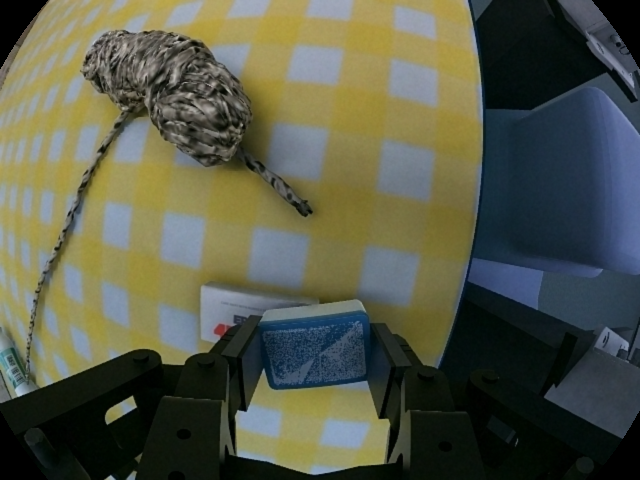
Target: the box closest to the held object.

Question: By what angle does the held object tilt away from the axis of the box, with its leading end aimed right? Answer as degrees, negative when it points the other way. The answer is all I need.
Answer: 0

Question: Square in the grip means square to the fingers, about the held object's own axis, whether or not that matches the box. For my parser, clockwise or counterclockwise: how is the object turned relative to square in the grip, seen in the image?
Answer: counterclockwise

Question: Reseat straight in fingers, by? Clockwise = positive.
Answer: +11°

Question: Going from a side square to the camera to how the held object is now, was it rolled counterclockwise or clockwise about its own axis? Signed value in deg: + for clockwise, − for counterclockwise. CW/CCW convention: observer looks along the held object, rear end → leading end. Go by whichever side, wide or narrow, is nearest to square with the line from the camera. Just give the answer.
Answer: -9

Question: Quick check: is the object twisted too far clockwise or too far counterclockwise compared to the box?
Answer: counterclockwise

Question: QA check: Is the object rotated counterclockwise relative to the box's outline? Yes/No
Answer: Yes
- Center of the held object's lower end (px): (316, 335)
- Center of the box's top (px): (254, 325)
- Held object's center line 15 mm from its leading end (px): (316, 351)
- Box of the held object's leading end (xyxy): [264, 297, 365, 366]
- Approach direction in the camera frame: [0.00, -0.06, 1.00]
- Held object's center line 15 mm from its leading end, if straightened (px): (315, 351)
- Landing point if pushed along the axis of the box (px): (316, 329)
